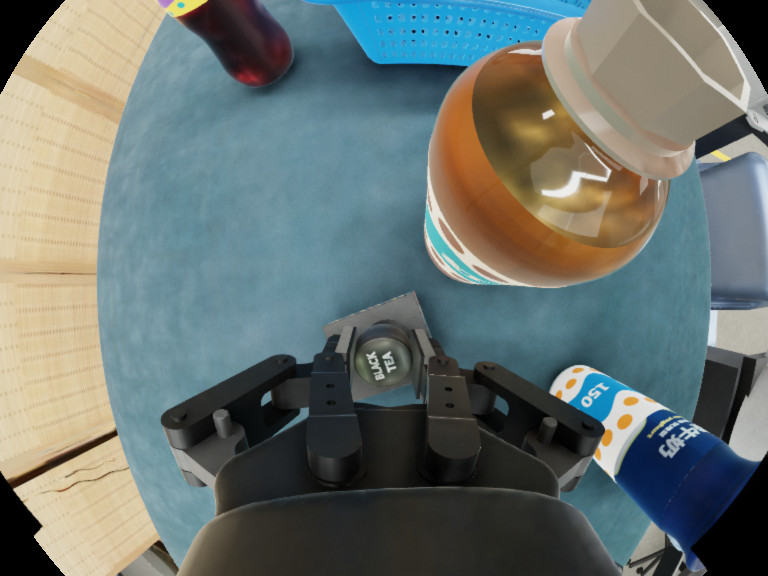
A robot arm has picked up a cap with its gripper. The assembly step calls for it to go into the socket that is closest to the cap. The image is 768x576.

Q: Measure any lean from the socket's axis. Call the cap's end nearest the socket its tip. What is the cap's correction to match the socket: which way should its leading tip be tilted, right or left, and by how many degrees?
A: Right, 7 degrees
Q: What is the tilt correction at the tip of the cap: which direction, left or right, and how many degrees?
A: Right, 7°
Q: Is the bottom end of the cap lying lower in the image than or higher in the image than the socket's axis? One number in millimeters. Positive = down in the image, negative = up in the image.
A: -2
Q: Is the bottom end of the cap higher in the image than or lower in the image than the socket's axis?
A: higher
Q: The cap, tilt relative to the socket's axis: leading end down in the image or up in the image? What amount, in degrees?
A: up, 12 degrees
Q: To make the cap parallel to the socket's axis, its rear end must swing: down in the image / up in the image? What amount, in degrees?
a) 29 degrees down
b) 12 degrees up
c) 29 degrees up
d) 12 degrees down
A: b
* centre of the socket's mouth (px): (388, 345)
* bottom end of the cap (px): (383, 349)
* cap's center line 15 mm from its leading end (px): (383, 362)
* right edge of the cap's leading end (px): (410, 348)
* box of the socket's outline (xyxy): [362, 319, 414, 370]
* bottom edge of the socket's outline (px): (388, 370)
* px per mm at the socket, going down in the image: 1.6
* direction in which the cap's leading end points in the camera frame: [-0.01, -0.23, 0.97]
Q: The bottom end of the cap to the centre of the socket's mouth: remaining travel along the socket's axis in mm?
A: Can't tell exactly when looking along the axis: about 14 to 33 mm. A side view would help.
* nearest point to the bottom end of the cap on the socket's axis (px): (384, 352)
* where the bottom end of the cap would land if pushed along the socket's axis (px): (387, 342)
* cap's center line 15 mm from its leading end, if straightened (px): (379, 356)
